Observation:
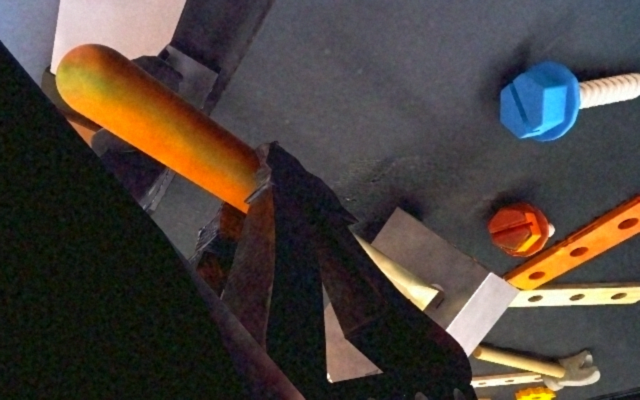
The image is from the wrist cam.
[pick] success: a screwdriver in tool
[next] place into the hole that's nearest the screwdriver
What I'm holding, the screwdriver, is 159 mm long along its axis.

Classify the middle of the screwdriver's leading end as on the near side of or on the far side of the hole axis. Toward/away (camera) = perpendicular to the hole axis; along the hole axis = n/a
Near side
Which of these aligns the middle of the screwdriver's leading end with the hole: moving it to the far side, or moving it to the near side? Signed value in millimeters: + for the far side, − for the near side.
7.5
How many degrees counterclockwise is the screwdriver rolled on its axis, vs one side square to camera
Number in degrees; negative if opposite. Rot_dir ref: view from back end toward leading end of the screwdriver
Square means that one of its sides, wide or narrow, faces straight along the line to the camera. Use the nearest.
-9.4
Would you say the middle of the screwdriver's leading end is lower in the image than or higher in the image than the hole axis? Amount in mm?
Lower, 1.0 mm
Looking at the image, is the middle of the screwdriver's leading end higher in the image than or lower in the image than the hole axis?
Lower
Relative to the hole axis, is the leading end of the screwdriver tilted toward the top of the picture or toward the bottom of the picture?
Down
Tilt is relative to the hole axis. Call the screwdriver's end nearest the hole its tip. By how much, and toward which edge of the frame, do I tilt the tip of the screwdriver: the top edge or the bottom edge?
5.1° toward the top edge
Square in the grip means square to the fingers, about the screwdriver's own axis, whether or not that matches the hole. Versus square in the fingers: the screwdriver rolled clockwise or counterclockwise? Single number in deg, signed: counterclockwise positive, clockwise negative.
30.2
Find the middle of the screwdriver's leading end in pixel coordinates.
[429, 299]
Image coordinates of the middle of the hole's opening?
[431, 298]
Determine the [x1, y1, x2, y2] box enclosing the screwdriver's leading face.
[418, 287, 439, 312]
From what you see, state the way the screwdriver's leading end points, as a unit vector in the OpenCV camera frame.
[0.74, 0.52, 0.43]
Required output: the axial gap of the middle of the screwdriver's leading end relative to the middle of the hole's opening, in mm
10.5 mm
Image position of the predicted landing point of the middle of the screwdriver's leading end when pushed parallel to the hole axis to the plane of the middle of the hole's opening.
[442, 306]
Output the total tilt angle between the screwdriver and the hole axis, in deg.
5.2°
